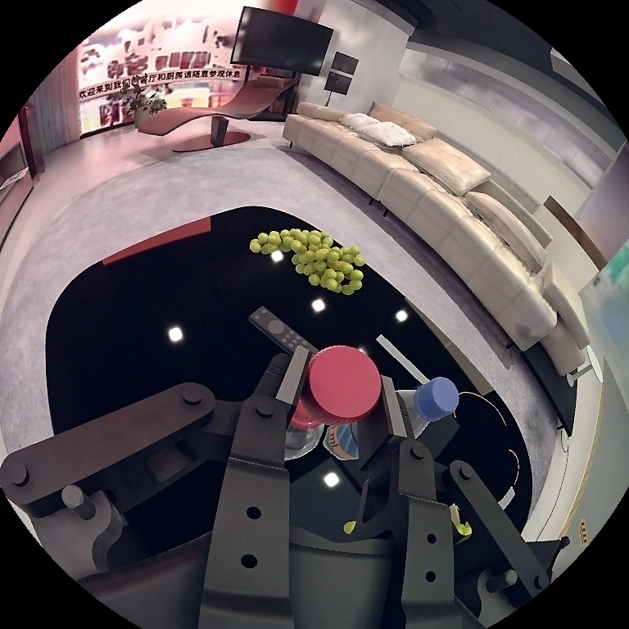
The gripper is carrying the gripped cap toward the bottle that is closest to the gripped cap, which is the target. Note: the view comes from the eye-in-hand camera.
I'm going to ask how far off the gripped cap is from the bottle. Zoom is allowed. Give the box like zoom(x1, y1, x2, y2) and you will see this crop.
zoom(250, 310, 400, 460)
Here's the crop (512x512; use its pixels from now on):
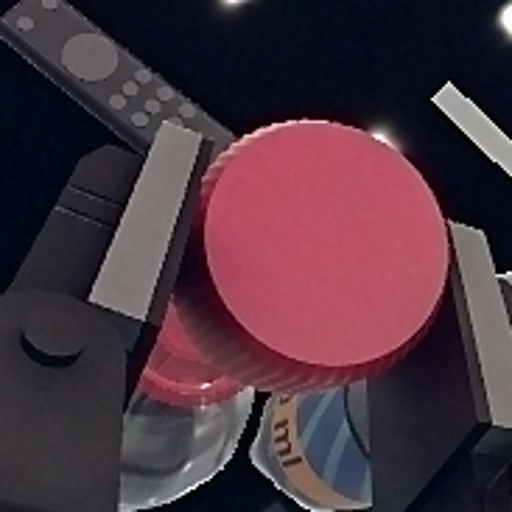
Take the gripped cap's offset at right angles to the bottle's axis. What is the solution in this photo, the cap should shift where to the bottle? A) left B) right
A
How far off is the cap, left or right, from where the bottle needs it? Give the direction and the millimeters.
0.9 mm right
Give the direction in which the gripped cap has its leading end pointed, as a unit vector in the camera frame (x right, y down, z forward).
[-0.19, 0.50, 0.84]
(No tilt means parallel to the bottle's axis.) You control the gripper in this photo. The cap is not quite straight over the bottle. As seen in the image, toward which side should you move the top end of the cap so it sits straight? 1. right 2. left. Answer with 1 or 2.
1
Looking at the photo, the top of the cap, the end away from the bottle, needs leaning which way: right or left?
right
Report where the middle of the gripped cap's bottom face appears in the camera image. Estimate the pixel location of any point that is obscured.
(291, 273)
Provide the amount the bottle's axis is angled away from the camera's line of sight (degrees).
22
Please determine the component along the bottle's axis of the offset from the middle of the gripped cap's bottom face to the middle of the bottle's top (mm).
36.7
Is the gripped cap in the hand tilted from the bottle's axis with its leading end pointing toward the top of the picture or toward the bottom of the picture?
Up
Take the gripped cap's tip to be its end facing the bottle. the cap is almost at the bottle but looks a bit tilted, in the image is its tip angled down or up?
its tip is angled up.
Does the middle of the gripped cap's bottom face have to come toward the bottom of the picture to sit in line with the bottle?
No
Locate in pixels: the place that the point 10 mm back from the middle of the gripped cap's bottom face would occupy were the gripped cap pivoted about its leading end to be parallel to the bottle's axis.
(319, 246)
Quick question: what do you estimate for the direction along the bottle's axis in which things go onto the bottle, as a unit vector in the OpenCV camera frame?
[-0.25, 0.57, 0.78]
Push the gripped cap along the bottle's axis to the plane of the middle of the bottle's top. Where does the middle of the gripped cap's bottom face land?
(217, 342)
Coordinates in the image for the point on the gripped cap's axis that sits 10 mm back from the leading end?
(314, 253)
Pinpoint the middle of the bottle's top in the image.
(211, 295)
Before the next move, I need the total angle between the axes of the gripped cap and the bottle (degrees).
6
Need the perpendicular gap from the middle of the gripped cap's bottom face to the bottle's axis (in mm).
8.1
